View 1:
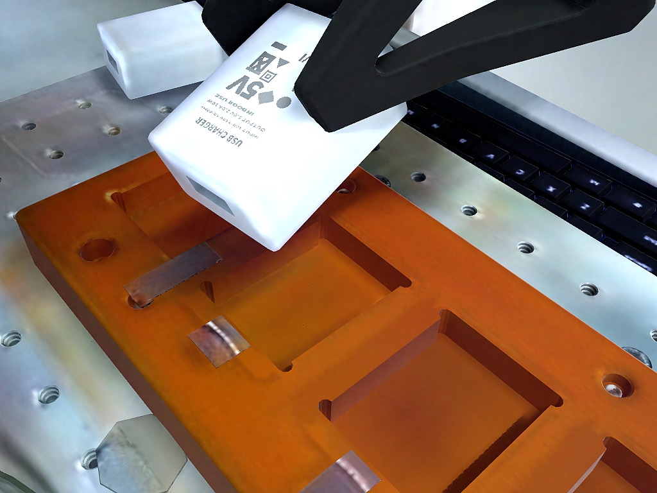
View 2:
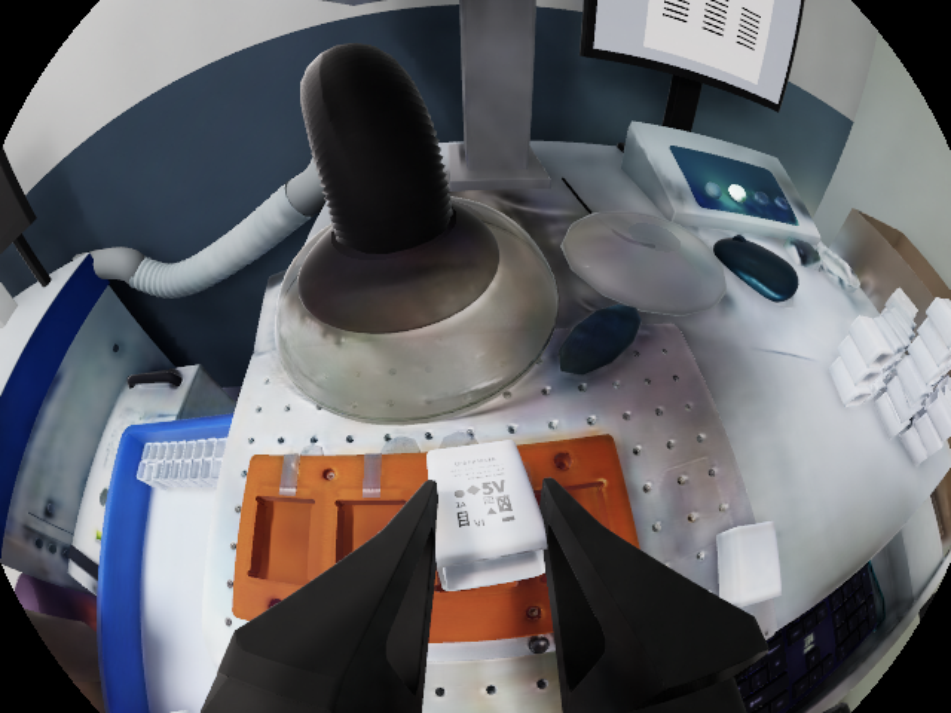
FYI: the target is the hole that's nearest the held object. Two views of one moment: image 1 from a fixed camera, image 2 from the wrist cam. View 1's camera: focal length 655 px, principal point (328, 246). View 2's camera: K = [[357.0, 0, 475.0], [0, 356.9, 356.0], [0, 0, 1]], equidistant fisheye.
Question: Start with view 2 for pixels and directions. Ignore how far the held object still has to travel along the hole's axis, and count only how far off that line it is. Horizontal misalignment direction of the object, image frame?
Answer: right
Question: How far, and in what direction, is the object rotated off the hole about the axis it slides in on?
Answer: 5.6 degrees counterclockwise
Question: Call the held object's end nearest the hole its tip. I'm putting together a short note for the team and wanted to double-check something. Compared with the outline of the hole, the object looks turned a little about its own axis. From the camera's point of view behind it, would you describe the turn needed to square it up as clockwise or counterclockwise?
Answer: Clockwise
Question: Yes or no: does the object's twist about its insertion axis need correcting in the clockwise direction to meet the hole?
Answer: Yes
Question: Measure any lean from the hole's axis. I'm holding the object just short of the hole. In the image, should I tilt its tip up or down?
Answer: Up
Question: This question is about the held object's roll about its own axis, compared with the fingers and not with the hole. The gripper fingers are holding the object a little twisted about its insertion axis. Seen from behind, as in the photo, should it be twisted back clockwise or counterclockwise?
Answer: Clockwise
